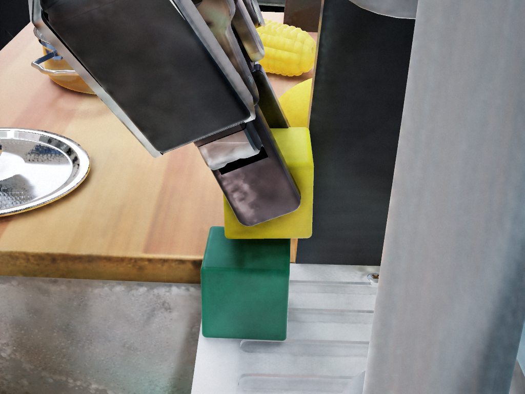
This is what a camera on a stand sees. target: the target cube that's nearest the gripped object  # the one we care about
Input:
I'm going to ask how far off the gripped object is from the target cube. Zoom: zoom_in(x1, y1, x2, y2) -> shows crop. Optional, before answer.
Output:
zoom_in(140, 80, 390, 330)
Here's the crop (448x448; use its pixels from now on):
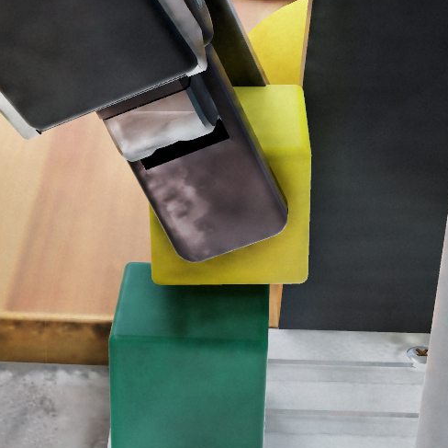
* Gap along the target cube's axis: 5.0 mm
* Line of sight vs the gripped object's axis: 58°
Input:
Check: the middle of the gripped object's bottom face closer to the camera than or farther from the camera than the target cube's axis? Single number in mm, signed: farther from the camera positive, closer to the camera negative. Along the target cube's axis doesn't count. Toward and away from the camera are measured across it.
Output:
11.9
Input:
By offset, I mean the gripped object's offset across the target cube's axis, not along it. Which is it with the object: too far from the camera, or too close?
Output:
Too far from the camera, 11.9 mm.
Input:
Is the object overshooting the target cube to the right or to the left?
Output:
right
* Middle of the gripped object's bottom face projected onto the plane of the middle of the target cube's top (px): (228, 269)
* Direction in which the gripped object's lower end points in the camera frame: [0.02, 0.86, 0.50]
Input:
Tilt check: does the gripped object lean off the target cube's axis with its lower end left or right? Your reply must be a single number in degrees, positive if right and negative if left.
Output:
3
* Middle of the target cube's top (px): (193, 298)
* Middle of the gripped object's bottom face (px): (229, 247)
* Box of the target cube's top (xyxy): [109, 256, 270, 345]
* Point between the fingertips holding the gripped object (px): (234, 197)
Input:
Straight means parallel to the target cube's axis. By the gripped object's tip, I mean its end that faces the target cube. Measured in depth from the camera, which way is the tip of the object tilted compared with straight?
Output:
Away from the camera
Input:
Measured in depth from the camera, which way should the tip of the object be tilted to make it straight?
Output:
Toward the camera
